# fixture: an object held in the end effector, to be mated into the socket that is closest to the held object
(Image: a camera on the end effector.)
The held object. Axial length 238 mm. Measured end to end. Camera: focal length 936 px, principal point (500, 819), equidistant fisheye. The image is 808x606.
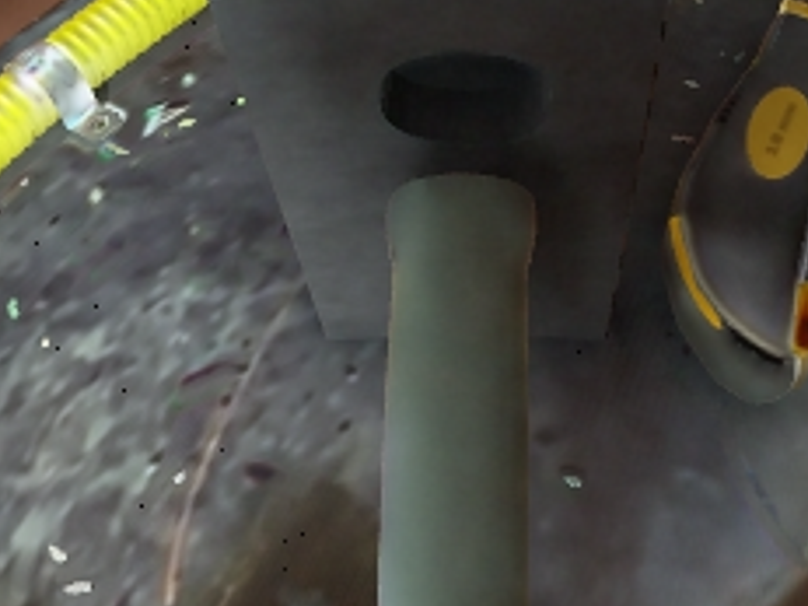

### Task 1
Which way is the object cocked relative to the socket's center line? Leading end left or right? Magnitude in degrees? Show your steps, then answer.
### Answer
Leading end at (463, 202)
50 mm back along its center line: (454, 447)
If it were straight, that would be at (453, 446)
The difference has a component of 1.6 px right
At about 6.41 px/mm, that's 1.6 / 6.41 = 0.2 mm
Its back end leans asin(0.2 / 50) = 0° that way
Answer: 0 degrees
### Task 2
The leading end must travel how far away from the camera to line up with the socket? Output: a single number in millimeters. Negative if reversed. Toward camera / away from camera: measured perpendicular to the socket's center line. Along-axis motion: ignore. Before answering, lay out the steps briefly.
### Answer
Leading end at (463, 202), socket at (464, 99)
Gap along the axis ≈ 11.7 mm
Pushed straight in, it lands at (465, 156)
Its miss has a component of 56.8 px farther from the camera
Scale that way ≈ 3.66 px/mm
Offset = 56.8 / 3.66 = 15.5 mm
Answer: -15.5
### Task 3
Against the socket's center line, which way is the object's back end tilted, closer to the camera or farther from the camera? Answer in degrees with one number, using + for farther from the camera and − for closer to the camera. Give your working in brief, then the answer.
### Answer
Leading end at (463, 202)
50 mm back along its center line: (454, 447)
If it were straight, that would be at (453, 446)
The difference has a component of 0.9 px farther from the camera
At about 2.62 px/mm, that's 0.9 / 2.62 = 0.3 mm
Its back end leans asin(0.3 / 50) = 0° that way
Answer: 0
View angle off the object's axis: 51 degrees
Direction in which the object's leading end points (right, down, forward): [0.01, -1.00, 0.03]
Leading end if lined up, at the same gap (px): (462, 146)
